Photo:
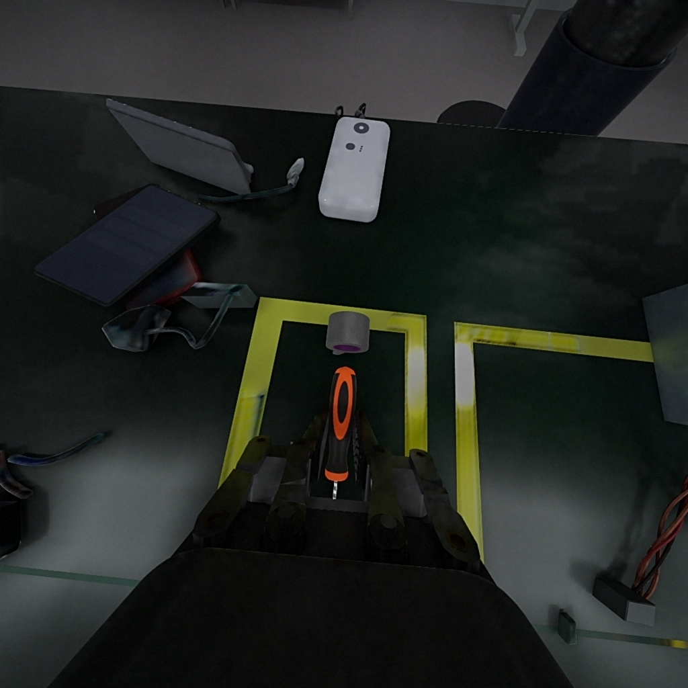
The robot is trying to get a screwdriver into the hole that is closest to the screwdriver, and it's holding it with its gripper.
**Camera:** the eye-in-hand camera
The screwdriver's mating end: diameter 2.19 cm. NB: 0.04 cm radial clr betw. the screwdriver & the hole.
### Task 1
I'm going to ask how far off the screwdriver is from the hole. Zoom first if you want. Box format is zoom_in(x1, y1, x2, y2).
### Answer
zoom_in(280, 300, 420, 440)
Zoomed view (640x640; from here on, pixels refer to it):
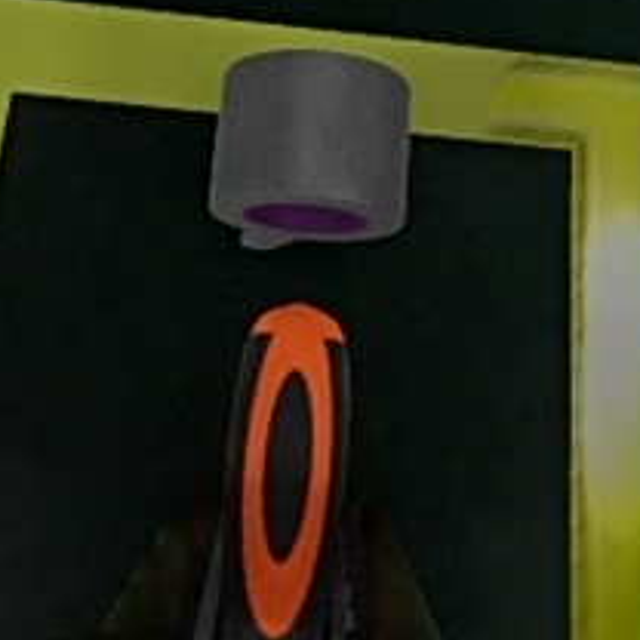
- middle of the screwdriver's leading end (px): (300, 303)
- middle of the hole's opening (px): (305, 219)
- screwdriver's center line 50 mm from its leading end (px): (276, 574)
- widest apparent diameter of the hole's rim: 114 px
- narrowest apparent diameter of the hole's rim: 26 px
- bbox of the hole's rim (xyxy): [249, 204, 363, 232]
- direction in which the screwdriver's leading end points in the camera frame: [0.09, -0.96, 0.25]
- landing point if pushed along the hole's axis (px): (307, 221)
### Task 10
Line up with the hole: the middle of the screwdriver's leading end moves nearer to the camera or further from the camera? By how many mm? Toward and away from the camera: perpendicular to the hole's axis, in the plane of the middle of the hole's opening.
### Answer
Unclear from this view: probably between 9.0 mm nearer and 2.0 mm further. I'd look again from closer, or from another side.
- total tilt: 0.4 degrees
